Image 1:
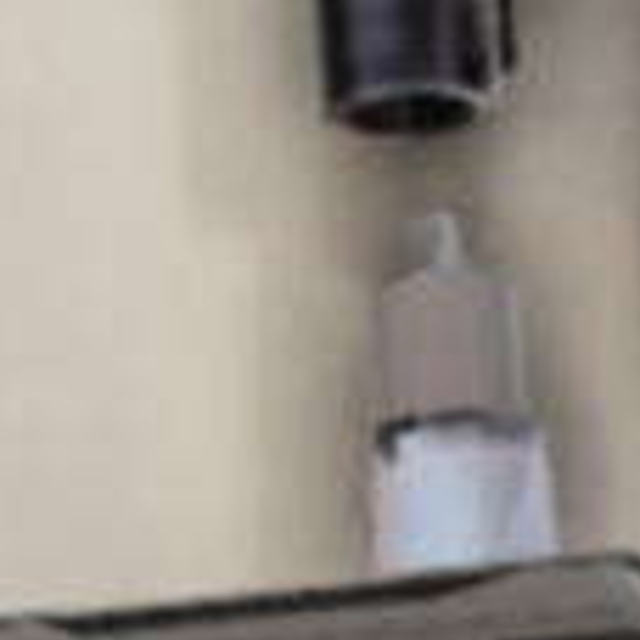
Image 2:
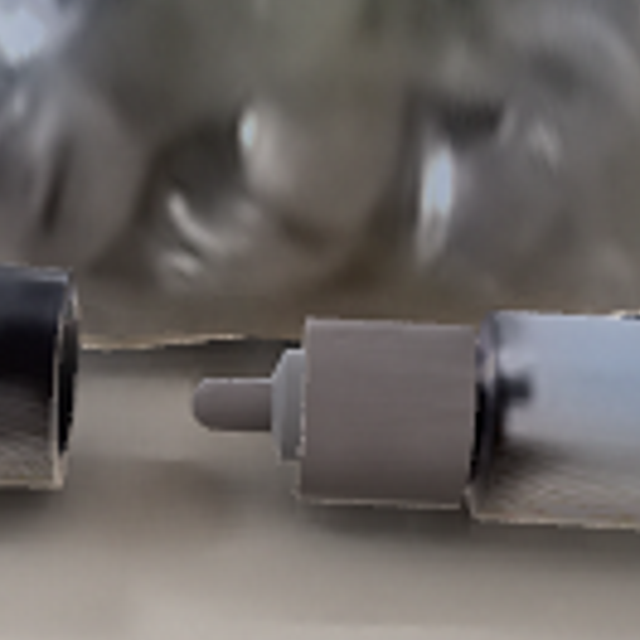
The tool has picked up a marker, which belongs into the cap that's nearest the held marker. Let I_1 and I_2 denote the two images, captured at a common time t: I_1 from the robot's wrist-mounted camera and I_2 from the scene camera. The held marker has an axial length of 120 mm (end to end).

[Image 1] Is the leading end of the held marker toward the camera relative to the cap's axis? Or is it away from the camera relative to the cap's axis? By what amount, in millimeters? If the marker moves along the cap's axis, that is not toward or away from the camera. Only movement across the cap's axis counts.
Away, 2.0 mm
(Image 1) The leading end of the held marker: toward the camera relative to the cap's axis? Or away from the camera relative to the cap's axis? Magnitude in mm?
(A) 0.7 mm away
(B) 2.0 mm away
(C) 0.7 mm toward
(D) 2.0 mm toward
B
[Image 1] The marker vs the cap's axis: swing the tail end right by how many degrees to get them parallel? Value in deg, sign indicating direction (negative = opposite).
-1.1
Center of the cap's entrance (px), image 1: (410, 113)
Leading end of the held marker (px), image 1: (432, 211)
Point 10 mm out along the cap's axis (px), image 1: (416, 201)
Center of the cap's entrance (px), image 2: (66, 381)
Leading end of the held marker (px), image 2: (189, 403)
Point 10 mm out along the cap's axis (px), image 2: (182, 390)
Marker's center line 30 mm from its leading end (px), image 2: (537, 422)
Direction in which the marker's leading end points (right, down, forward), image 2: [-1.00, -0.06, 0.04]
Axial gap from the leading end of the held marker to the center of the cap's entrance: 10.6 mm
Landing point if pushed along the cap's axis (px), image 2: (68, 394)
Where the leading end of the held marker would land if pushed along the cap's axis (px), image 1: (427, 118)
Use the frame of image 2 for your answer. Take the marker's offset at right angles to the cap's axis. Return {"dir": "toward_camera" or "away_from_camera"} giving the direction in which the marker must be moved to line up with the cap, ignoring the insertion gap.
{"dir": "toward_camera"}
